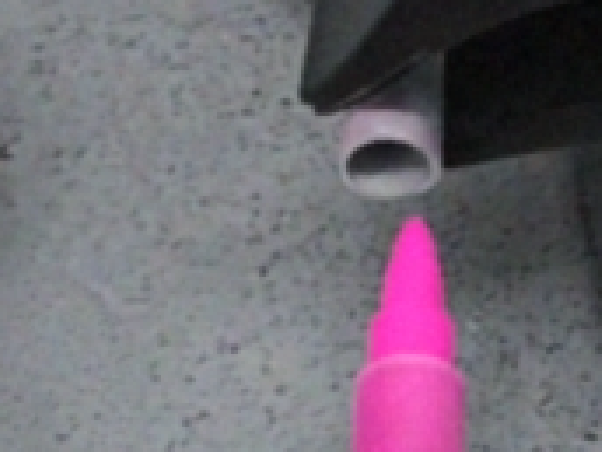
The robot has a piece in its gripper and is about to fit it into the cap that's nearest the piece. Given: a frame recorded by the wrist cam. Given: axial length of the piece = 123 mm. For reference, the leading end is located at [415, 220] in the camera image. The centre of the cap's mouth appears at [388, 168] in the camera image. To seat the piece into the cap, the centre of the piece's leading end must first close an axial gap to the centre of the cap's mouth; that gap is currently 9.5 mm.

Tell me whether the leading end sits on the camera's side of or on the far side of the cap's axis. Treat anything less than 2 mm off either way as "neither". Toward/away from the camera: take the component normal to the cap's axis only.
neither
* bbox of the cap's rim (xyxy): [346, 139, 431, 195]
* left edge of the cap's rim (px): [345, 166]
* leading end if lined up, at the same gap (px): [386, 223]
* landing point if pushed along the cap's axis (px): [417, 165]
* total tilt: 1 degree
